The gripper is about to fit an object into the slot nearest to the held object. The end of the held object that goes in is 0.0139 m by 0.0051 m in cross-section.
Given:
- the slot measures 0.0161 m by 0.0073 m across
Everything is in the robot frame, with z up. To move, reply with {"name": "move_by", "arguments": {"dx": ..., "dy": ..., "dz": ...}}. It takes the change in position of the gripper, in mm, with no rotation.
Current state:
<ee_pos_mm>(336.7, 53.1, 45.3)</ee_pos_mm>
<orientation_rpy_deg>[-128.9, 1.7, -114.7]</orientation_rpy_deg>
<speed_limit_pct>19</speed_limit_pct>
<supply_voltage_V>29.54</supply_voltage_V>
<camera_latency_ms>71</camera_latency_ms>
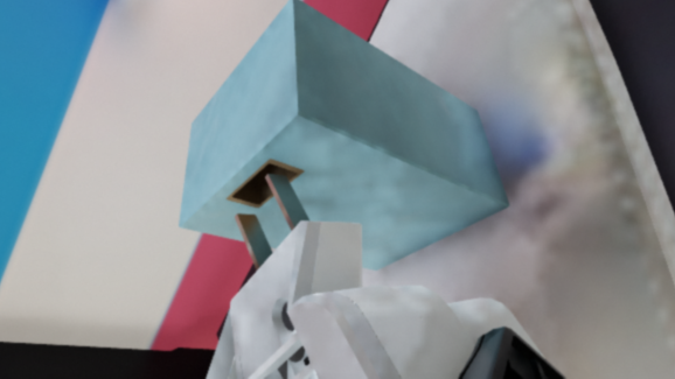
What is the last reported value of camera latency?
71 ms
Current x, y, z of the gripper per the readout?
(336.7, 53.1, 45.3)
